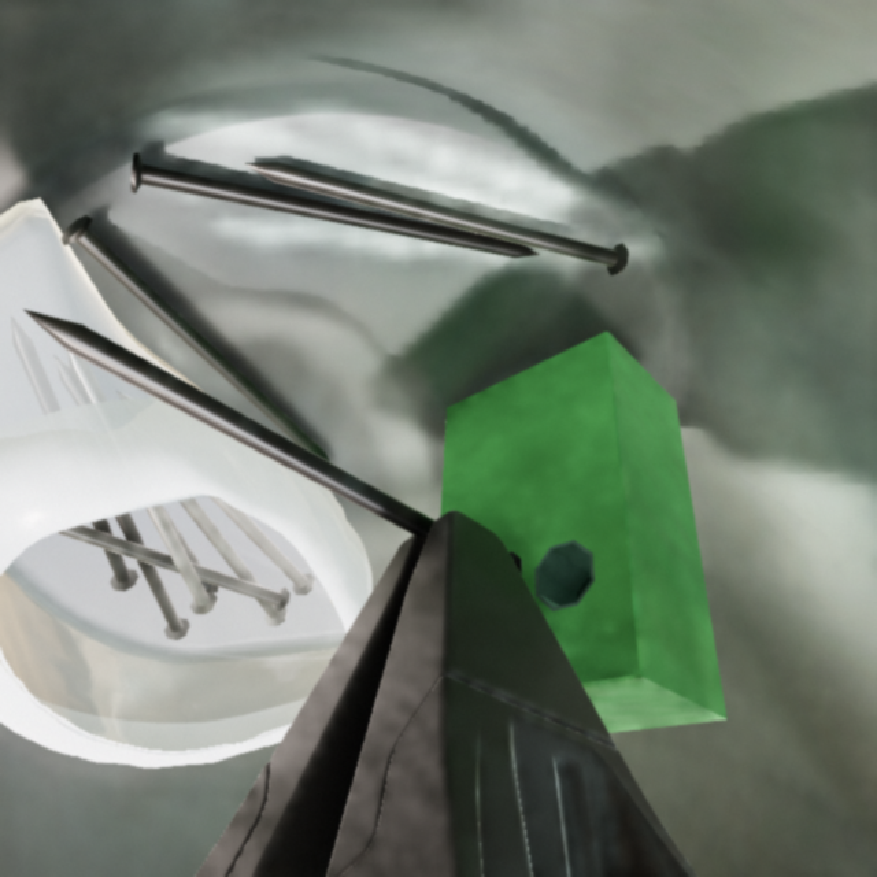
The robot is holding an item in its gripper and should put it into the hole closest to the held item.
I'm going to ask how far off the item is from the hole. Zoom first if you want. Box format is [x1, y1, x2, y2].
[330, 430, 650, 750]
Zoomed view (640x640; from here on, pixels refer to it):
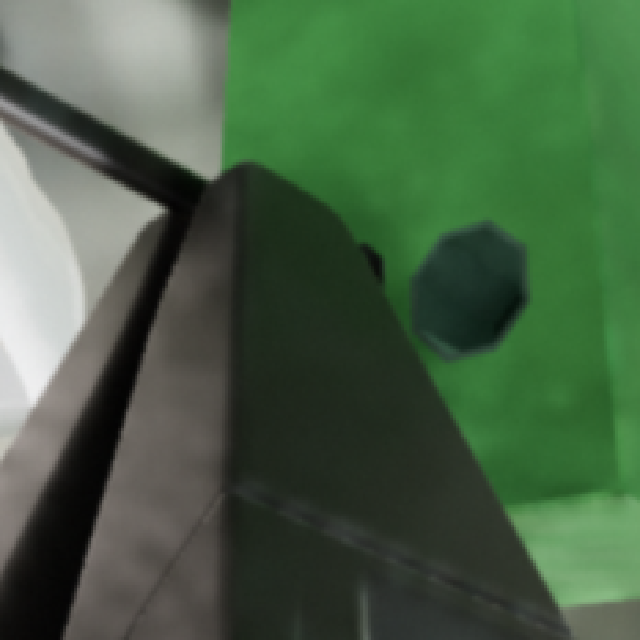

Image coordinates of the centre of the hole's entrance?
[467, 290]

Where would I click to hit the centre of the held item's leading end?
[358, 287]

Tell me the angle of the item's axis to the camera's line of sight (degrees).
48.2

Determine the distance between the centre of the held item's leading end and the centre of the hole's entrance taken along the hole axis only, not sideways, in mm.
13

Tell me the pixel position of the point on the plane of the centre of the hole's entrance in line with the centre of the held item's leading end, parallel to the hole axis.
[454, 340]

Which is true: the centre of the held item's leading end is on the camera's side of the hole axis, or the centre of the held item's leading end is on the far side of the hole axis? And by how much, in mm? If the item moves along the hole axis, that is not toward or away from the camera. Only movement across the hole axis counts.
1 mm to the camera's side

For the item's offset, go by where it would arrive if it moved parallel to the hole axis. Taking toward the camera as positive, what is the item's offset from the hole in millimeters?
1 mm

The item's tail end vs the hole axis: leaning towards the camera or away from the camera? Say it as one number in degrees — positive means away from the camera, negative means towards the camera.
5.3

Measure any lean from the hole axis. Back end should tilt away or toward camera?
toward
